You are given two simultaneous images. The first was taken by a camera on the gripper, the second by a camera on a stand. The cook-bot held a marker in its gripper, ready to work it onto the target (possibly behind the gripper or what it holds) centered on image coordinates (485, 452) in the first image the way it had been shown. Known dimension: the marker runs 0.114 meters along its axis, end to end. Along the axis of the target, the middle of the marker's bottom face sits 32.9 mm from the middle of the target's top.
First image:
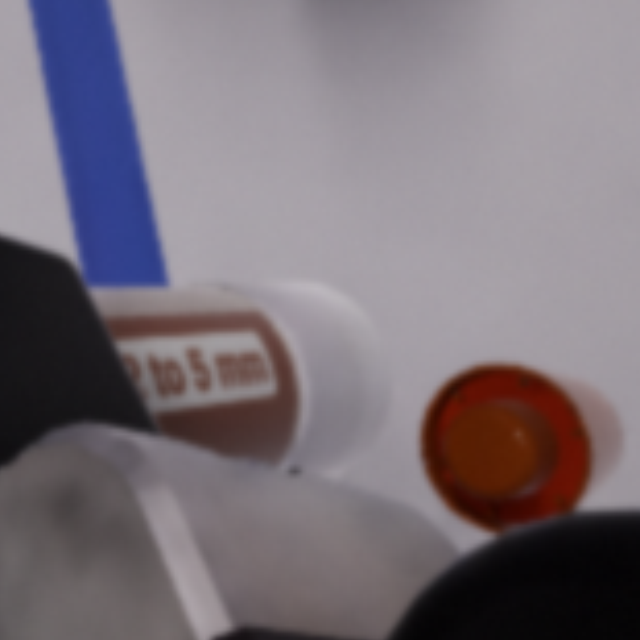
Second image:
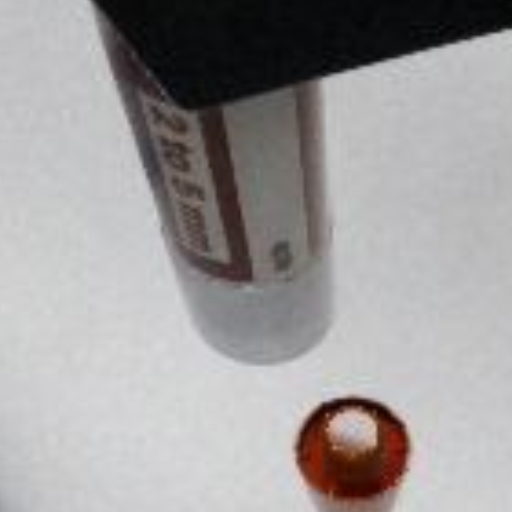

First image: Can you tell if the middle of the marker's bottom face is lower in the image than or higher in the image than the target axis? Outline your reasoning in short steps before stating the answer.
Leading end at [301, 379], target at [485, 452]
Gap along the axis ≈ 32.9 mm
Pushed straight on, it lands at [433, 368]
Its miss has a component of 91.3 px up in the image
Scale that way ≈ 9.34 px/mm
Offset = 91.3 / 9.34 = 9.8 mm
Final answer: higher
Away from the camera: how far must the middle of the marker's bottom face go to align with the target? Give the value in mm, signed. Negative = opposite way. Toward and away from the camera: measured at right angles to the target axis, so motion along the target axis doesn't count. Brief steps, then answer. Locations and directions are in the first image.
The first image: leading end at [301, 379], target at [485, 452]
The second image: leading end at [263, 301], target at [352, 432]
Let g be the gap along the axis, d the offset away from the first image's camera, and s the offset downward in the first image
s ≈ -9.8 mm
In the first image it looks 13.6 mm out along the axis: 0.33 g + 0.94 d + 0.09 s = 13.6
In the second image it looks 16.1 mm out along the axis: 0.44 g - 0.76 d - 0.47 s = 16.1
Solving: g = 32.8 mm, d = 3.9 mm
Final answer: -3.9
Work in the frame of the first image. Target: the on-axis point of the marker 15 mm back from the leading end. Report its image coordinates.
[216, 390]
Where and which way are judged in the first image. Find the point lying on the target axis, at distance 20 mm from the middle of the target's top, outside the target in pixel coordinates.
[415, 469]
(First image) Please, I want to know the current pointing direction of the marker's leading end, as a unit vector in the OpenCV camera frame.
[0.64, 0.04, 0.77]
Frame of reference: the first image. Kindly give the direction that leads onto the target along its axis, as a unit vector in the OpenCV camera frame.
[0.62, 0.06, 0.78]
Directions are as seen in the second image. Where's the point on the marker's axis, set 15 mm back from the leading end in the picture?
[249, 224]
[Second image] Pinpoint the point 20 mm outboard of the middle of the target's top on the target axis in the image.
[350, 368]
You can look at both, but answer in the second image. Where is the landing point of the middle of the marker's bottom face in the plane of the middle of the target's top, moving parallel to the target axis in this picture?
[285, 422]
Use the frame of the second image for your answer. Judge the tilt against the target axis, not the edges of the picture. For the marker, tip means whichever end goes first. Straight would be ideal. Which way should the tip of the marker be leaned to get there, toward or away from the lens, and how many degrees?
Toward the lens, 2°
